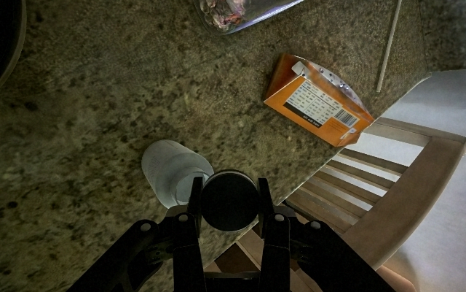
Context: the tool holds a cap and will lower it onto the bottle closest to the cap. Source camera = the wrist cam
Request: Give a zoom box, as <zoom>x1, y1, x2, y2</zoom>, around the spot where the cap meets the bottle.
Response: <zoom>140, 100, 290, 250</zoom>
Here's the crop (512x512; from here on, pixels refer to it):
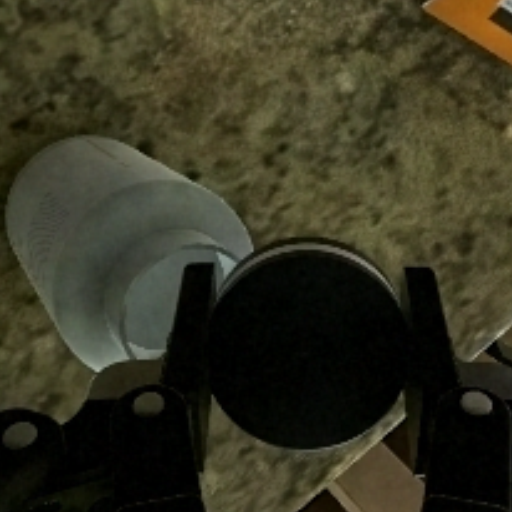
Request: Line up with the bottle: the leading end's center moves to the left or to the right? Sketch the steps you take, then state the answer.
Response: Leading end at (306, 328), bottle at (191, 314)
Gap along the axis ≈ 20.3 mm
Pushed straight on, it lands at (266, 298)
Its miss has a component of 76.0 px to the right
Scale that way ≈ 4.25 px/mm
Offset = 76.0 / 4.25 = 17.9 mm
=> Left
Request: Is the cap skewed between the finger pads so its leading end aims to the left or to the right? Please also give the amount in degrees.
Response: 0°
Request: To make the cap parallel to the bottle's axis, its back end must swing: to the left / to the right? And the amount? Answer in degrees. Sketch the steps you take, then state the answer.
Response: Leading end at (306, 328)
10 mm back along its center line: (307, 348)
If it were straight, that would be at (329, 345)
The difference has a component of 20.7 px to the left
At about 4.62 px/mm, that's 20.7 / 4.62 = 4.5 mm
Its back end leans asin(4.5 / 10) = 27° that way, so its leading end points to the right
=> 27° right
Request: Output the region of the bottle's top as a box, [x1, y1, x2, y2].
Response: [119, 243, 257, 383]
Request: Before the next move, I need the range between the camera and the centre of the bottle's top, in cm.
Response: 18.6 cm
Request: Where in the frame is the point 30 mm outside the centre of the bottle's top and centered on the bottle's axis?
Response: (245, 366)
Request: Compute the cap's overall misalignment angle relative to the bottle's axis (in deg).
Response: 27
